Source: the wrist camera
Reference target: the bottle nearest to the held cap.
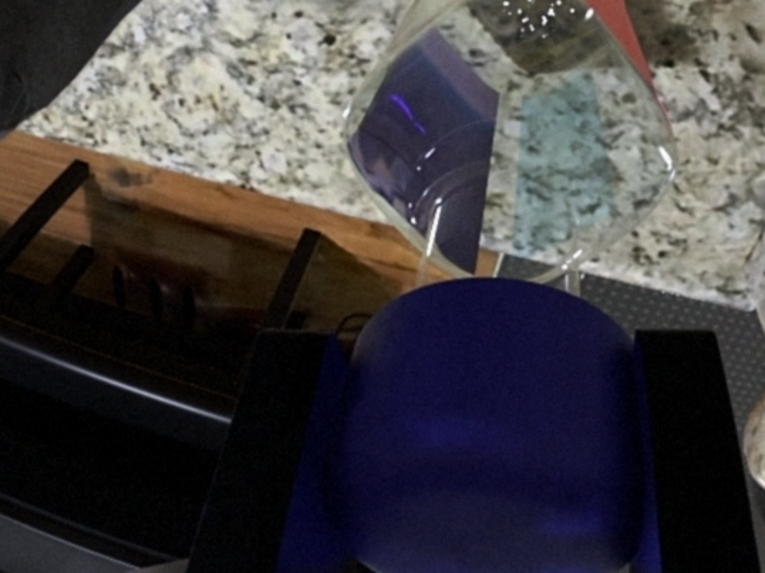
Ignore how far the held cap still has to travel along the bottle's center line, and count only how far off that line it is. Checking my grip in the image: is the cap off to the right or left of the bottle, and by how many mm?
Right, 0.8 mm

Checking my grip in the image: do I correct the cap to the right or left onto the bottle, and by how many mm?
Left, 0.8 mm

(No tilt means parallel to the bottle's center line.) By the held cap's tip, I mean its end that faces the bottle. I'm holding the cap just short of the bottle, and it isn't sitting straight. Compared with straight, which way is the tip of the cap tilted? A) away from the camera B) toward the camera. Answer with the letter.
B

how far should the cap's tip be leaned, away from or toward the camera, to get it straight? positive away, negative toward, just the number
+2°

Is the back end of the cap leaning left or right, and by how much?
Left, 2°

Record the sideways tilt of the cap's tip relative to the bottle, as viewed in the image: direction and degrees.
Right, 2°

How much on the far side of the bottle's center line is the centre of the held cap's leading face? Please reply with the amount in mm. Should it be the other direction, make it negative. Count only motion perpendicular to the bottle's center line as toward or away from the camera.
-14.3

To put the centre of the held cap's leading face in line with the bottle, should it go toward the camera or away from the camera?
away
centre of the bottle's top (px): (497, 296)
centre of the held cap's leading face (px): (497, 385)
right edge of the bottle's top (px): (580, 302)
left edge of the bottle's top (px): (414, 290)
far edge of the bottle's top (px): (493, 355)
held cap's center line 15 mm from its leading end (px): (485, 506)
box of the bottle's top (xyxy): [415, 228, 580, 355]
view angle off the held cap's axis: 50°
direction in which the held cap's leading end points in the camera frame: [0.06, -0.60, 0.80]
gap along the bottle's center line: 31.7 mm
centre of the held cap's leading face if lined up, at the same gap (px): (484, 463)
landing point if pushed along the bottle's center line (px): (508, 219)
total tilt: 3°
